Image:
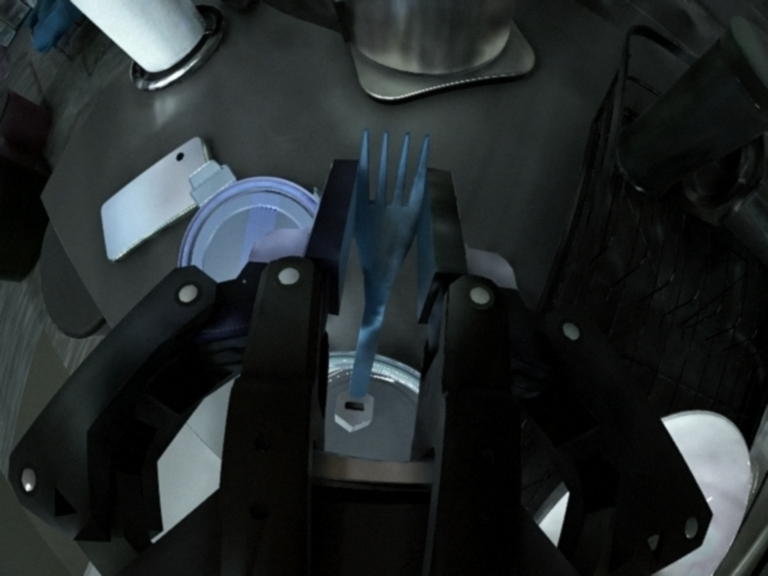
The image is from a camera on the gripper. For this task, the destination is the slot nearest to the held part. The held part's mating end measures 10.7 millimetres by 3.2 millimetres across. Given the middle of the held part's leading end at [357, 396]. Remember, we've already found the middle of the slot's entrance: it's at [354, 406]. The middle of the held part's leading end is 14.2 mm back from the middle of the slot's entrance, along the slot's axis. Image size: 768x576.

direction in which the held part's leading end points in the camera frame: [-0.12, 0.63, 0.77]
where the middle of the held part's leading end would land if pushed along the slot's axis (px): [356, 400]
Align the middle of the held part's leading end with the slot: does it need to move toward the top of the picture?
no
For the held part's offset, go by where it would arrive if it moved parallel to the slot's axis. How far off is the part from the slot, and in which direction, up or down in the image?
3.7 mm up
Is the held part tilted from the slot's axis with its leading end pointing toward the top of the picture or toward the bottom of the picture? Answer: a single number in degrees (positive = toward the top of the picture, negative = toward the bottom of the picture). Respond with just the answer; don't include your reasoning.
-10
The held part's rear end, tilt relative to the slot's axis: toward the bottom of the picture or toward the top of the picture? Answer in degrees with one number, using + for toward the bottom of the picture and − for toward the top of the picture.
-10
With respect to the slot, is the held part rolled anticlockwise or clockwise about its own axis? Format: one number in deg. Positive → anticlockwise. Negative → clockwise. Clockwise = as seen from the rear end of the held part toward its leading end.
+3
